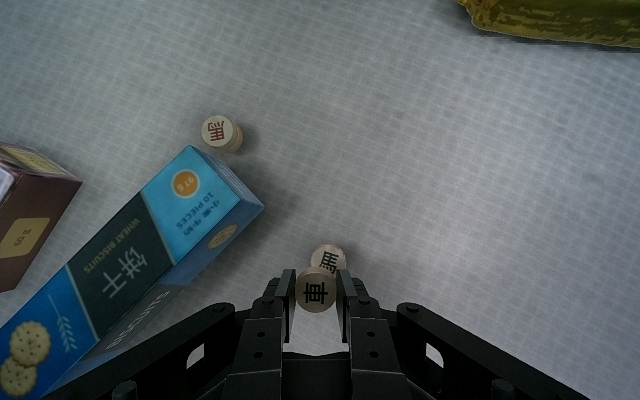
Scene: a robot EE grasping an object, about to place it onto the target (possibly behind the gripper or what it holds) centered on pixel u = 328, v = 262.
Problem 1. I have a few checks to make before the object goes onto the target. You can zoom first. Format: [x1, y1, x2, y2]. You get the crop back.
[270, 240, 370, 340]
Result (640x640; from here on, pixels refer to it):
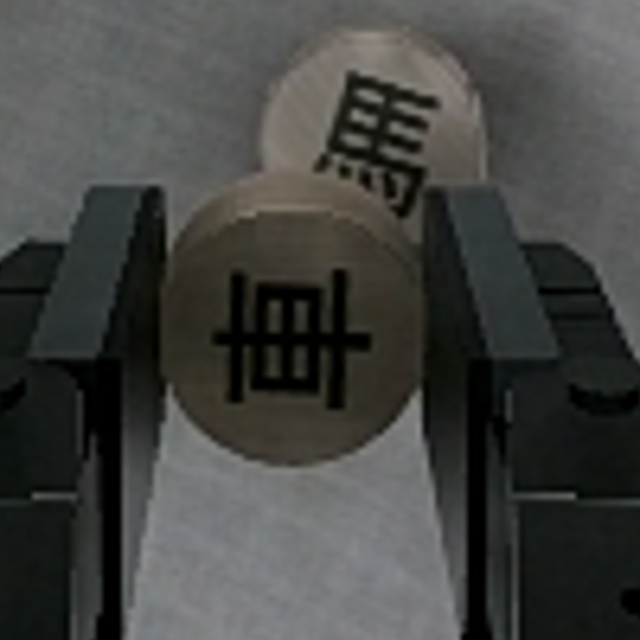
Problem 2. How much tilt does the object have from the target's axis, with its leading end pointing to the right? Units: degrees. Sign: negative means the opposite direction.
-4
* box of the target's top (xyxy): [259, 33, 485, 260]
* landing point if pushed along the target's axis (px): (308, 234)
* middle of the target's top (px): (371, 146)
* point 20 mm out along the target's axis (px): (366, 182)
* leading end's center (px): (293, 290)
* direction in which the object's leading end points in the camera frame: [-0.01, -0.09, 1.00]
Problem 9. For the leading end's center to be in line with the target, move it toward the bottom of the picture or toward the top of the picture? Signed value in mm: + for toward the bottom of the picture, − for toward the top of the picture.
-9.5
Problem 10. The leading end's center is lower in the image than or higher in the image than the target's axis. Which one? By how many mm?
9.5 mm lower
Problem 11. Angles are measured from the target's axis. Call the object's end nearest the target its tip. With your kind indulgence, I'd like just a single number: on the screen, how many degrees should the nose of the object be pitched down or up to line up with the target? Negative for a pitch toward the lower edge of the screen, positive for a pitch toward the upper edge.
-9°
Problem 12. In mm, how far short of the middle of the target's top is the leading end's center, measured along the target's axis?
Unclear from nearly end-on: about 12 to 31 mm. A look from the side would settle it.
